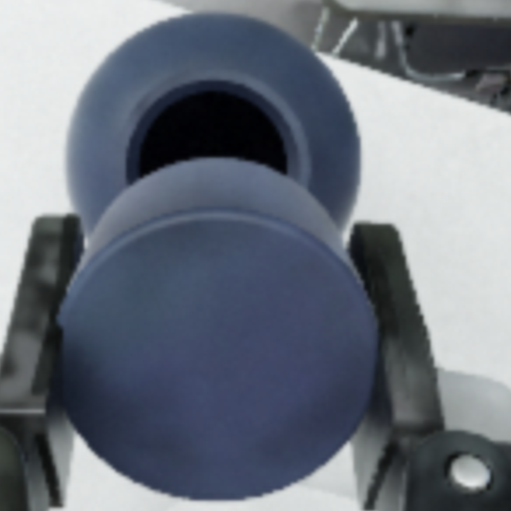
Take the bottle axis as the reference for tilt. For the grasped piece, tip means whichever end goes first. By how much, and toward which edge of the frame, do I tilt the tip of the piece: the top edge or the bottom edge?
13° toward the bottom edge
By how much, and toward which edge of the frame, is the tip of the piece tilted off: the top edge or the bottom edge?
13° toward the top edge
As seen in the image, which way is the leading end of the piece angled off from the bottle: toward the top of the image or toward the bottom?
top
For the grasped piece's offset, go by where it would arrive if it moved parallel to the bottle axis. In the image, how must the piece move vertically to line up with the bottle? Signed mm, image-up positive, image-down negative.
+18.2 mm
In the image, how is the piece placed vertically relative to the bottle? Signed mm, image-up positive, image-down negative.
-18.2 mm
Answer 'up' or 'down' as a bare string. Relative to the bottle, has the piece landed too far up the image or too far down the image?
down
